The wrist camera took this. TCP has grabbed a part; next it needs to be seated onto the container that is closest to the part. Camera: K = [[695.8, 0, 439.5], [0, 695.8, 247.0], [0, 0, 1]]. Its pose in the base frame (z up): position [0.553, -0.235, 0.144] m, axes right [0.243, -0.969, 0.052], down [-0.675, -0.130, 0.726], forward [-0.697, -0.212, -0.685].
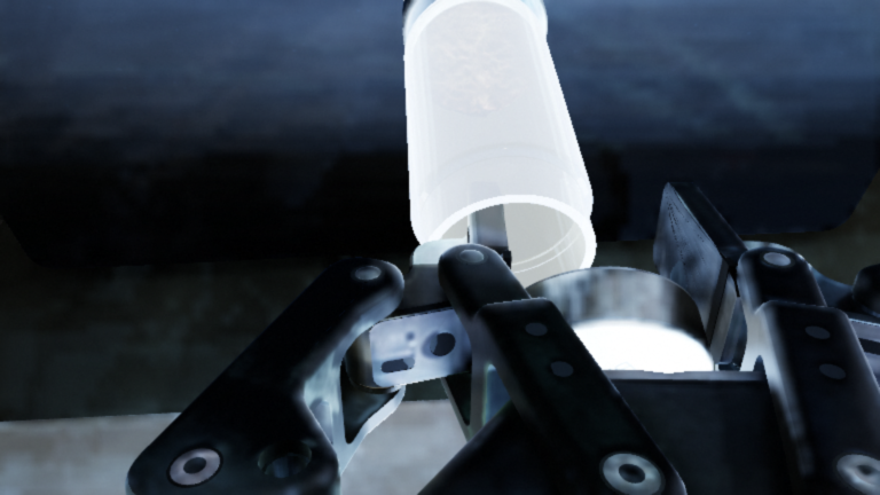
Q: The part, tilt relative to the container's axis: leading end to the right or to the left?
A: right
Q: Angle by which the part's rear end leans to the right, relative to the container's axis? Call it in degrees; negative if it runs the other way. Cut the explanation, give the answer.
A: -4
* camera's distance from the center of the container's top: 15.5 cm
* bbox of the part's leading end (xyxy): [491, 265, 698, 384]
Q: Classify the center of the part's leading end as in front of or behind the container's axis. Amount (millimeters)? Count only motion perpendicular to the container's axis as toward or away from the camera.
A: behind, 11.7 mm
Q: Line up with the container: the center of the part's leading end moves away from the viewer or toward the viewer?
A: toward
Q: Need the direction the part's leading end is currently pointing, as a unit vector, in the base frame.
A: [0.04, -0.06, -1.00]
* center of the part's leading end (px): [592, 331]
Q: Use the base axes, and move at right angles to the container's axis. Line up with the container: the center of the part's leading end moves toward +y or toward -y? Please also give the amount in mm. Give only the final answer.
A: +y, 18.3 mm
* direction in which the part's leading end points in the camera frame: [0.02, -0.74, 0.67]
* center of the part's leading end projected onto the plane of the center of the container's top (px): [579, 279]
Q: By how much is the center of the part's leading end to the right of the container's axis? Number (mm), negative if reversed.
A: 14.5
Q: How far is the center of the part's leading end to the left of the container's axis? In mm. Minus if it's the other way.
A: -14.5
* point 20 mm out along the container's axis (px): [521, 332]
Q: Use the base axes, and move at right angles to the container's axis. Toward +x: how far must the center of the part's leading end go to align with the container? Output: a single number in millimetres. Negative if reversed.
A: 3.5
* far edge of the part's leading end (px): [600, 383]
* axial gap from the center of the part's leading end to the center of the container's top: 14.9 mm
